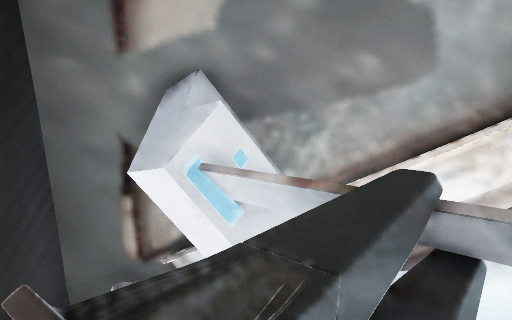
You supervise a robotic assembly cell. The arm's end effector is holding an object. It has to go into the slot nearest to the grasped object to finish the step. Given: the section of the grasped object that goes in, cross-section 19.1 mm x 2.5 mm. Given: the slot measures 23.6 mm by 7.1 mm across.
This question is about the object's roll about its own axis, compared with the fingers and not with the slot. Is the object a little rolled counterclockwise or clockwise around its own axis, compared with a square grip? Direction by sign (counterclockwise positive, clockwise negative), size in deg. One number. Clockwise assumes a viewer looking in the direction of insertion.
11
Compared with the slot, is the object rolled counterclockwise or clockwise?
Counterclockwise
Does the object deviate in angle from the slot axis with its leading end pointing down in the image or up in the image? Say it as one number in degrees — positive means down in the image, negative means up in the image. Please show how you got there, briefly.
Leading end at (216, 181)
50 mm back along its center line: (321, 203)
If it were straight, that would be at (328, 172)
The difference has a component of 31.1 px down in the image
At about 3.88 px/mm, that's 31.1 / 3.88 = 8.0 mm
Its rear end leans asin(8.0 / 50) = 9° that way, so its leading end points up in the image
So: -9
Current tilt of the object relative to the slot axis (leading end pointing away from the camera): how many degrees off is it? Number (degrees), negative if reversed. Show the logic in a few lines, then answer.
If it were straight, the object would be seen about 35° from end-on
It's seen about 33° from end-on
Its rear end leans 35 - 33 = 2° toward the camera, so its leading end points away from the camera
So: 2
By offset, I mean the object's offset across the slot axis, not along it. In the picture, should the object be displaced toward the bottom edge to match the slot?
Yes
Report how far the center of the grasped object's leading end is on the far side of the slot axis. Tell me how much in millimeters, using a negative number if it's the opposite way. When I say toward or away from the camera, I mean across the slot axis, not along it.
0.4
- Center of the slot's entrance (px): (214, 192)
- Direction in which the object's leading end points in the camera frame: [-0.59, -0.08, 0.80]
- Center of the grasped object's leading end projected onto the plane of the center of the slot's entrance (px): (214, 182)
